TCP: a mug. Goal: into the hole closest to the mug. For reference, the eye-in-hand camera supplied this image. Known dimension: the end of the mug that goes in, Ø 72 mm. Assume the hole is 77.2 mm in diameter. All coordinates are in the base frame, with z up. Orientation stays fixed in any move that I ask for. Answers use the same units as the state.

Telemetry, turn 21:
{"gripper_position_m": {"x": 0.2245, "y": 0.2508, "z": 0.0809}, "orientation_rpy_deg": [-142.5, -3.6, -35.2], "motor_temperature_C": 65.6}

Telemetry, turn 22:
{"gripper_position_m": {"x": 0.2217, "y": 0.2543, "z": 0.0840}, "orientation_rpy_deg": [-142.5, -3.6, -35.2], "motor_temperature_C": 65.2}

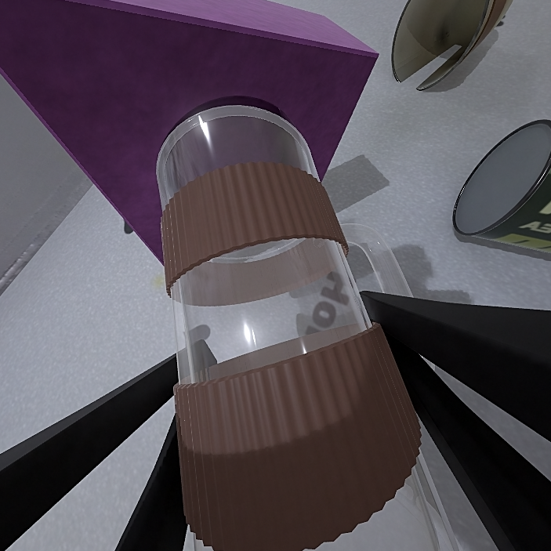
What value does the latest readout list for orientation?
[-142.5, -3.6, -35.2]

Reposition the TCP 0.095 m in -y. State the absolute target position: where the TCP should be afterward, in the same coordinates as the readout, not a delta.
{"x": 0.2217, "y": 0.1593, "z": 0.0840}
